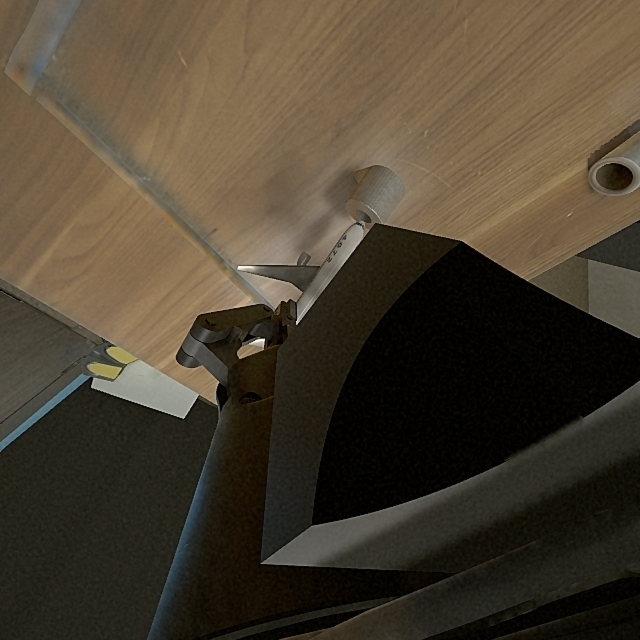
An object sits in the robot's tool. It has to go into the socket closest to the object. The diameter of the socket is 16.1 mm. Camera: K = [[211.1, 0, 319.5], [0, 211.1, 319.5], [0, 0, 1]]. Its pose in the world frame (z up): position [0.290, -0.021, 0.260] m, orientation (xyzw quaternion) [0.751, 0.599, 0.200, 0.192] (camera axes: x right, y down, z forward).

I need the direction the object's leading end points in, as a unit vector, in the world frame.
[-0.63, 0.73, -0.25]

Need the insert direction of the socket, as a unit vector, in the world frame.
[-0.60, 0.73, -0.31]

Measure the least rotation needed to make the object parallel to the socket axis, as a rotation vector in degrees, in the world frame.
[-3, -3, -1]

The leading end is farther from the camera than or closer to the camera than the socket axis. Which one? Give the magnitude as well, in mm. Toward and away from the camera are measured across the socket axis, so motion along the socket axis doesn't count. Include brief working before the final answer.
Leading end at [363, 220], socket at [363, 216]
Gap along the axis ≈ 2.7 mm
Pushed straight in, it lands at [365, 218]
Its miss has a component of 0.1 px farther from the camera
Scale that way ≈ 0.5 px/mm
Offset = 0.1 / 0.5 = 0.2 mm
=> 0.2 mm farther

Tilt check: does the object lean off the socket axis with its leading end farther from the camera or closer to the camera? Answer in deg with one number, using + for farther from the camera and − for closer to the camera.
-4

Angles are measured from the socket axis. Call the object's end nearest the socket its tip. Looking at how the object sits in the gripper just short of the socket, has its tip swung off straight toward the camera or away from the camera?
Its tip has swung 4° toward the camera.

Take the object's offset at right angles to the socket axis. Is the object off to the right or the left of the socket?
It's off to the right.

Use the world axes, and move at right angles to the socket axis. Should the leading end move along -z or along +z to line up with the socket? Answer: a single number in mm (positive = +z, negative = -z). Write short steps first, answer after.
Move right ≈ -1.9 mm, along [0.68, 0.68, 0.27]
Move farther from the camera ≈ -0.3 mm, along [0.41, -0.05, -0.91]
z: -1.9 × 0.27 + -0.3 × -0.91 = -0.2 mm
=> -0.2
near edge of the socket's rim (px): [365, 213]
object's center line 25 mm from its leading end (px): [345, 246]
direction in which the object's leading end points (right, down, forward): [0.57, -0.80, -0.16]
